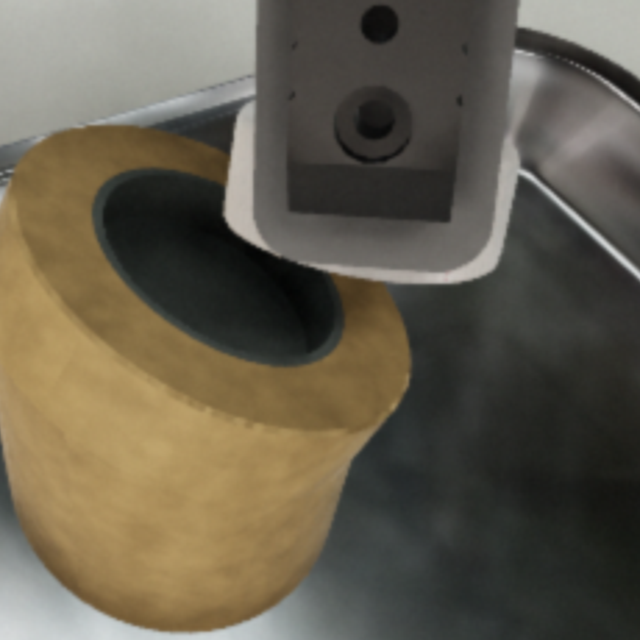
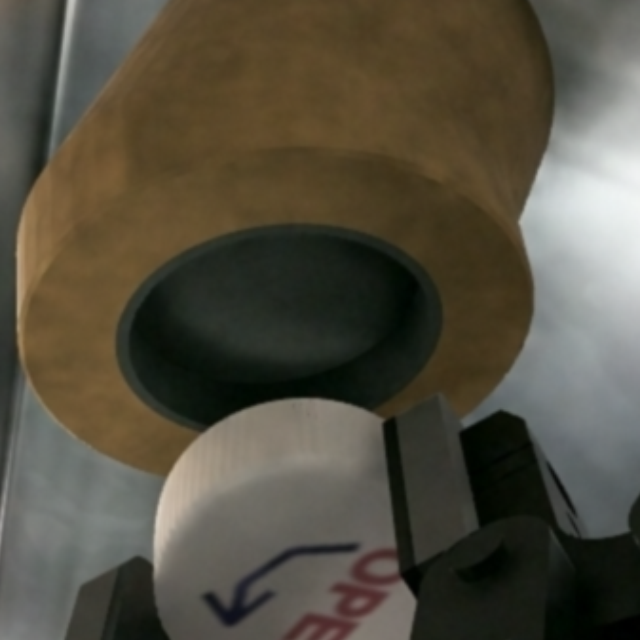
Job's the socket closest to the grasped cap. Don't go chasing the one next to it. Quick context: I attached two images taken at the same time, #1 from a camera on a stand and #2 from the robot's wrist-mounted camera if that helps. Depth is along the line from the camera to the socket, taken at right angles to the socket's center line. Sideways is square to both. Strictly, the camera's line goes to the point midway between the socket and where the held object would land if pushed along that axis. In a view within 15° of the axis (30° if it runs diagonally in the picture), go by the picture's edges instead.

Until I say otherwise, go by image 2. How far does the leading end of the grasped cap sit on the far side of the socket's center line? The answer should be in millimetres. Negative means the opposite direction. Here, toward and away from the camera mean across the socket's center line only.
12.7

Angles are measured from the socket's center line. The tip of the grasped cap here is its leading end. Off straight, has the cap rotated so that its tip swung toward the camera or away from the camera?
Away from the camera

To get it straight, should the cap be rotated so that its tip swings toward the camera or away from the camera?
Toward the camera
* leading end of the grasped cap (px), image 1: [361, 230]
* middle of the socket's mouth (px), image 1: [224, 260]
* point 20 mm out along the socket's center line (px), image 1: [301, 136]
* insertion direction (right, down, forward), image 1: [-0.45, 0.70, 0.55]
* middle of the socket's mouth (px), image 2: [281, 339]
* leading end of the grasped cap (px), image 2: [299, 526]
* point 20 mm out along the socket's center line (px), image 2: [300, 487]
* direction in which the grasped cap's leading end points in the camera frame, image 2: [-0.09, -0.45, 0.89]
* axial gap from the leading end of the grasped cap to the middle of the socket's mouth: 16.4 mm
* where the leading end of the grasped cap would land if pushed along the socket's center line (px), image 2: [284, 409]
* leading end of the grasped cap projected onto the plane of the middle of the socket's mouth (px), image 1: [291, 328]

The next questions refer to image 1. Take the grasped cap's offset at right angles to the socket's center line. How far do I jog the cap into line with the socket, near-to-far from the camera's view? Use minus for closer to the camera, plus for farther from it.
+4.8 mm

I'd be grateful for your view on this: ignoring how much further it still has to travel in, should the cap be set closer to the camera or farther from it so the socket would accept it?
farther
